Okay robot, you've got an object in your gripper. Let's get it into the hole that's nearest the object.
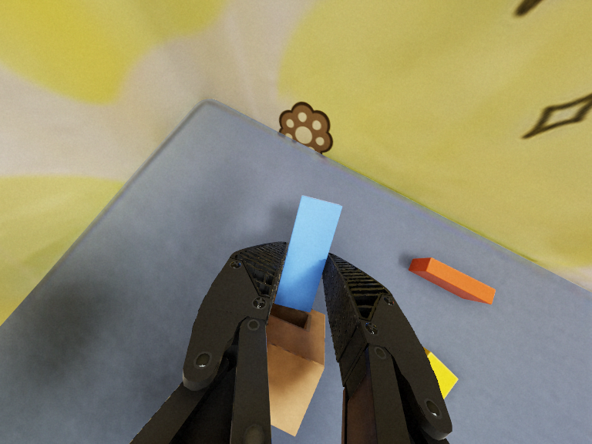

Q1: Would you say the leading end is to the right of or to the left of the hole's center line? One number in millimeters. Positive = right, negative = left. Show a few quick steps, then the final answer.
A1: Leading end at x=292, y=302, hole at x=288, y=314
Gap along the axis ≈ 5.1 mm
Pushed straight in, it lands at x=290, y=308
Its miss has a component of 0.1 px right
Scale that way ≈ 1.3 px/mm
Offset = 0.1 / 1.3 = 0.1 mm
=> 0.1
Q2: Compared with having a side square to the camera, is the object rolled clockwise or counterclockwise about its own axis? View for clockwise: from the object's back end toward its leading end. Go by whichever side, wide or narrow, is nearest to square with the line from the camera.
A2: counterclockwise
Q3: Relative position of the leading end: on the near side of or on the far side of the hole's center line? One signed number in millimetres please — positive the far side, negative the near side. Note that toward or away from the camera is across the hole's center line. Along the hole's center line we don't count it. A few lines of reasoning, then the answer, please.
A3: Leading end at x=292, y=302, hole at x=288, y=314
Gap along the axis ≈ 5.1 mm
Pushed straight in, it lands at x=290, y=308
Its miss has a component of 6.3 px to the far side
Scale that way ≈ 0.85 px/mm
Offset = 6.3 / 0.85 = 7.4 mm
=> 7.4
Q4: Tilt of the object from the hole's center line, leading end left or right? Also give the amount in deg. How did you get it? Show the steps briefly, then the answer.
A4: Leading end at x=292, y=302
50 mm back along its center line: x=309, y=244
If it were straight, that would be at x=312, y=245
The difference has a component of 4.0 px left
At about 1.36 px/mm, that's 4.0 / 1.36 = 2.9 mm
Its back end leans asin(2.9 / 50) = 3° that way, so its leading end points right
=> right, 3°
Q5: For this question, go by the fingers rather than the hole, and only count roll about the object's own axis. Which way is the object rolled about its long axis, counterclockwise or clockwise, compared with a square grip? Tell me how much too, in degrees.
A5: clockwise, 2°
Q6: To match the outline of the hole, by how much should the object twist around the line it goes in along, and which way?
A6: Clockwise, 8°.
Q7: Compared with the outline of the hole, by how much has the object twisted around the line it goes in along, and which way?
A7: Anticlockwise, 8°.
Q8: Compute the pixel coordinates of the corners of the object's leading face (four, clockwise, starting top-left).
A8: x=276, y=293, x=309, y=301, x=310, y=313, x=273, y=304
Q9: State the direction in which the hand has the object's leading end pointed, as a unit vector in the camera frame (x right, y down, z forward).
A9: [-0.24, 0.95, 0.19]
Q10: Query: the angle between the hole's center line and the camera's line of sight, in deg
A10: 52°
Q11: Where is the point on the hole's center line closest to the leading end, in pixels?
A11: x=290, y=308
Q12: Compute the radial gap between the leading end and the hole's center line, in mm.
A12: 7.4 mm
